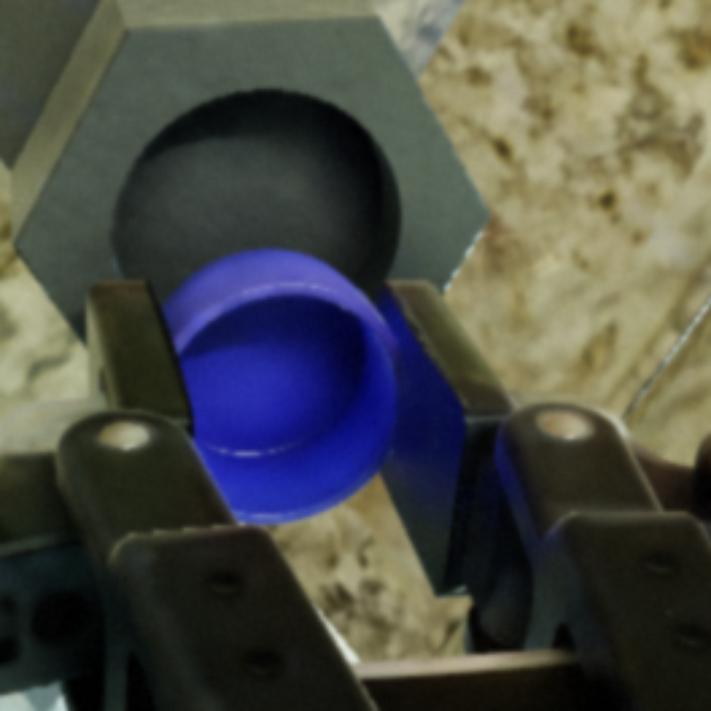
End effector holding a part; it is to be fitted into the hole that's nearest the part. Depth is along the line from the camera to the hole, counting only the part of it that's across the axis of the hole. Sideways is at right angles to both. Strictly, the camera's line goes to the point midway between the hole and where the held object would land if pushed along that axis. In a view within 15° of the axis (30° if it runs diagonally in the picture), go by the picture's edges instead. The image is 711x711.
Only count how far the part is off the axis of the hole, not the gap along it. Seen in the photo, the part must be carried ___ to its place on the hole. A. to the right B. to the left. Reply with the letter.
A
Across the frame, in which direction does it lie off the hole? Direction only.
left
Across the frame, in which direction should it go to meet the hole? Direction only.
right
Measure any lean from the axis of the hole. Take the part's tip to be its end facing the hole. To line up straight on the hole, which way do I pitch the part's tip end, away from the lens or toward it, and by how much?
Toward the lens, 3°
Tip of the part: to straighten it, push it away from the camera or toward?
Toward
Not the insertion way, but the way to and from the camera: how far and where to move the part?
13.0 mm closer to the camera
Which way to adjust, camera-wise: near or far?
Near.
